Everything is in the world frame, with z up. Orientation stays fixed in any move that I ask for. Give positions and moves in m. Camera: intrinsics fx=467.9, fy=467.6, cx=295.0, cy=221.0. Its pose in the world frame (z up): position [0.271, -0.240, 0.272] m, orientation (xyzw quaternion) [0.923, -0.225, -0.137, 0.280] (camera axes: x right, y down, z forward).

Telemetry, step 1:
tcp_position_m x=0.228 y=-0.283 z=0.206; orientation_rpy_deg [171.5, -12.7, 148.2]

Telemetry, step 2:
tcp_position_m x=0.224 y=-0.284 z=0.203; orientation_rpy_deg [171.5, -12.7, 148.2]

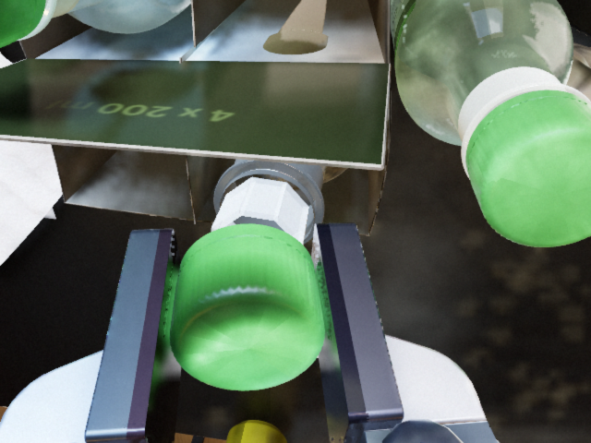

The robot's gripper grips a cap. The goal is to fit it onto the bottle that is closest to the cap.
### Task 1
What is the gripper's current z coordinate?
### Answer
0.203
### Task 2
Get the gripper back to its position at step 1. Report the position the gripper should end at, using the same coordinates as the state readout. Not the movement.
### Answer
x=0.228 y=-0.283 z=0.206
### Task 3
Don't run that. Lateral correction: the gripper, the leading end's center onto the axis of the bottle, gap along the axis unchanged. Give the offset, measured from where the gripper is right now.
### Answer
x=-0.001 y=-0.001 z=0.000
